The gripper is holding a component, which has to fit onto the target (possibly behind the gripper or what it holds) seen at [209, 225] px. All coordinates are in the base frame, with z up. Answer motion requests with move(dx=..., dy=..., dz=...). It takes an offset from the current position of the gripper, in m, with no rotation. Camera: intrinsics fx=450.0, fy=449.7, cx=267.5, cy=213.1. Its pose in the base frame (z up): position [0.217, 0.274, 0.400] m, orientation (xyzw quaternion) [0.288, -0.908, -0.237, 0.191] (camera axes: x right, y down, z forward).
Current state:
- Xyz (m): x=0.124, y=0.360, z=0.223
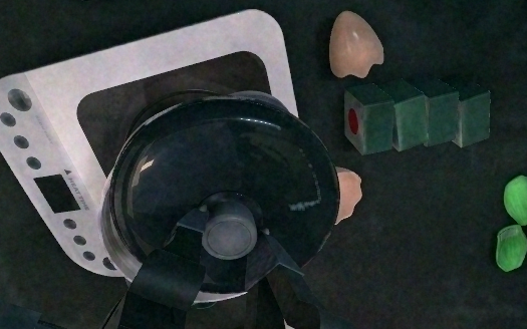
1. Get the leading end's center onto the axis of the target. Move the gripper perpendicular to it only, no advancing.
move(dx=-0.005, dy=0.021, dz=0.000)
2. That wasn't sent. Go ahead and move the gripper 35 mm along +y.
move(dx=0.000, dy=0.035, dz=0.000)
